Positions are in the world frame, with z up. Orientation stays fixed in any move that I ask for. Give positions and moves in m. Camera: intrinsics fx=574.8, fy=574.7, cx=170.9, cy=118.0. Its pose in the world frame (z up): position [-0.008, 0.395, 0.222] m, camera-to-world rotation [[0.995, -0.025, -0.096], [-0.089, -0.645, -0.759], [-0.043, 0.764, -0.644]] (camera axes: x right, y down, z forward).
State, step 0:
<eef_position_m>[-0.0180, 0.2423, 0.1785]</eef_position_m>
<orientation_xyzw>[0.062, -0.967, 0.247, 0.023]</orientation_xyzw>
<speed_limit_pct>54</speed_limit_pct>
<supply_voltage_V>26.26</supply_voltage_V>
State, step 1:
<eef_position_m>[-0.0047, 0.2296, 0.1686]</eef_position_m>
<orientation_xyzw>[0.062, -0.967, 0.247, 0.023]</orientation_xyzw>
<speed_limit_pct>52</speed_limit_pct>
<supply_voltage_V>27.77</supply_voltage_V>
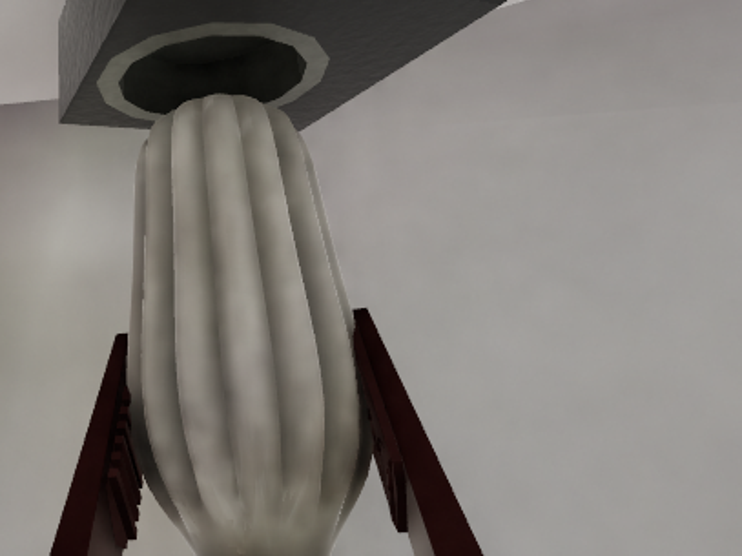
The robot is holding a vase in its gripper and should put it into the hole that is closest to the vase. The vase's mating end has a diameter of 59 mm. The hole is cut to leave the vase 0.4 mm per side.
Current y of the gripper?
0.2296

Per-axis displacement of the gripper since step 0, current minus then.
[0.0133, -0.0127, -0.0099]
